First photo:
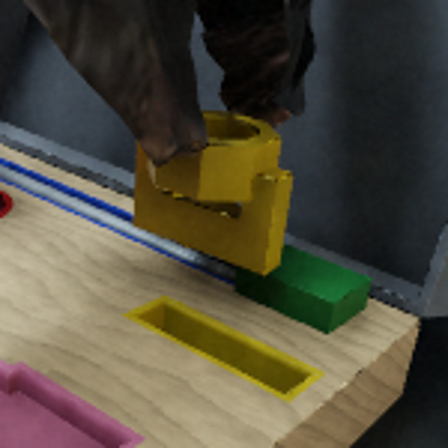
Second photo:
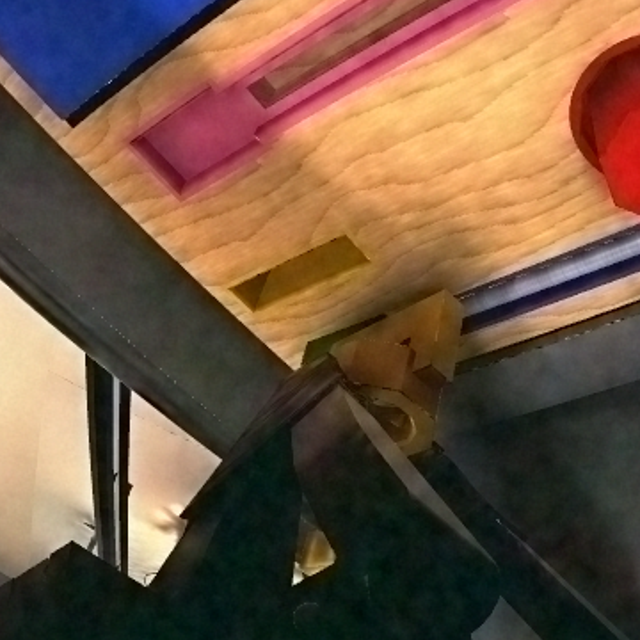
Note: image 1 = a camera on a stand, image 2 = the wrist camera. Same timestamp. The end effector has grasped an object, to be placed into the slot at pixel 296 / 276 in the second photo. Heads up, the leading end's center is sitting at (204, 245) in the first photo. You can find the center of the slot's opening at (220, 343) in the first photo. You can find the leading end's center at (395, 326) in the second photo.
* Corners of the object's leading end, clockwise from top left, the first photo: (131, 226), (150, 218), (279, 265), (264, 276)
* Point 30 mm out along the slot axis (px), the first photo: (238, 205)
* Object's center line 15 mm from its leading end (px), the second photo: (383, 376)
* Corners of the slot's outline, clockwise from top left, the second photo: (229, 288), (345, 235), (370, 263), (254, 312)
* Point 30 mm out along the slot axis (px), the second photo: (262, 372)
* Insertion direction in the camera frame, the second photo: [0.15, -0.65, 0.74]
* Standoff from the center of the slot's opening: 9.9 mm
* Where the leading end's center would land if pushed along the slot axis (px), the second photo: (402, 296)
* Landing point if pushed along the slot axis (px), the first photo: (200, 283)
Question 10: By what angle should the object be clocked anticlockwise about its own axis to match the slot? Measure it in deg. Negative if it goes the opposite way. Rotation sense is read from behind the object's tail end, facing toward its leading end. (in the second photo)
-5.9
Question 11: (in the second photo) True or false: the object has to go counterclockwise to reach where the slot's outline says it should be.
False.
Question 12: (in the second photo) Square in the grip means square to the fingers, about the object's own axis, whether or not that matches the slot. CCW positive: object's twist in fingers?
+4.9°
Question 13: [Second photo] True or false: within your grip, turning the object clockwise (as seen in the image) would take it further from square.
False
